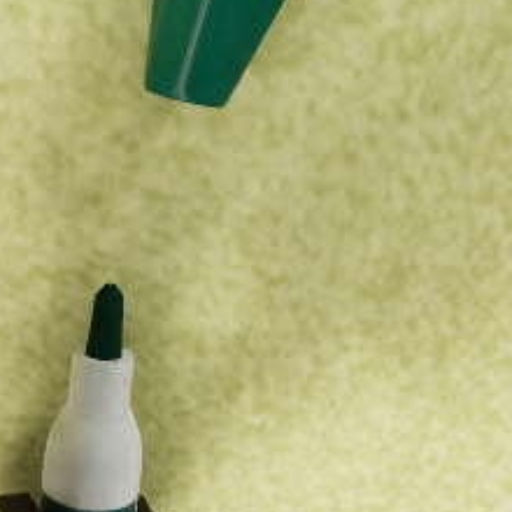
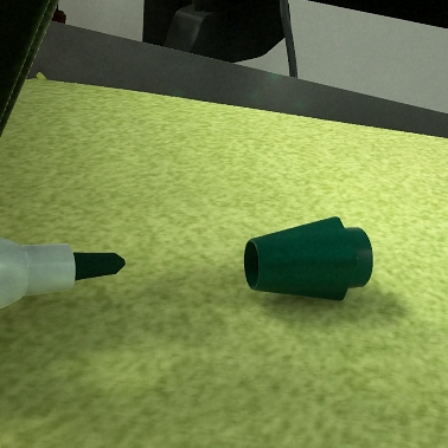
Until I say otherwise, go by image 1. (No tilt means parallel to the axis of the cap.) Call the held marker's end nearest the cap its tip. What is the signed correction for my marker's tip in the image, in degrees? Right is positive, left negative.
11°
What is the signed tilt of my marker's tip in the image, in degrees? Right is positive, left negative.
-11°
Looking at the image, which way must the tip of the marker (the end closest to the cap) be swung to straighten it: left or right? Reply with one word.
right
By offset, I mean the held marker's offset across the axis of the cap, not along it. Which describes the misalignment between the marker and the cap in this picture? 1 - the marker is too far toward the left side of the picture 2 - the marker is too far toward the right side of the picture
1
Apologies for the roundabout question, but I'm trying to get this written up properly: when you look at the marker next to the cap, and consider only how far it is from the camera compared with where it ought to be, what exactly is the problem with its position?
It's too close to the camera
